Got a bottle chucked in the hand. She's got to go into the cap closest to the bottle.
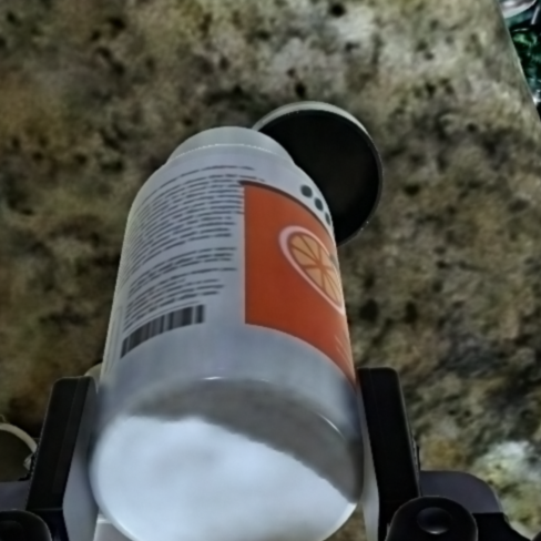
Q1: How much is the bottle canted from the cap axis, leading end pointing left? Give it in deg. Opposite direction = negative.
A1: -1

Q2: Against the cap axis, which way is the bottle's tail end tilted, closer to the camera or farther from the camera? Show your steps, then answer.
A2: If it were straight, the bottle would be seen about 16° from end-on
It's seen about 30° from end-on
Its tail end leans 30 - 16 = 14° farther from the camera, so its leading end points closer to the camera
Answer: Farther

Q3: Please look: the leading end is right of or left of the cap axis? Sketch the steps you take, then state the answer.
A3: Leading end at (230, 191), cap at (308, 184)
Gap along the axis ≈ 6.7 mm
Pushed straight in, it lands at (230, 184)
Its miss has a component of 78.2 px left
Scale that way ≈ 3.74 px/mm
Offset = 78.2 / 3.74 = 20.9 mm
Answer: Left
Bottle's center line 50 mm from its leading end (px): (228, 304)
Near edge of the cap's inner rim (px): (303, 114)
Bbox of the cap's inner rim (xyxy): [239, 114, 379, 250]
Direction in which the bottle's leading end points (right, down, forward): [0.03, -0.63, 0.78]
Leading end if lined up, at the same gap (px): (310, 191)
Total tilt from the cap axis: 14°
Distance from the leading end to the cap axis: 21.1 mm
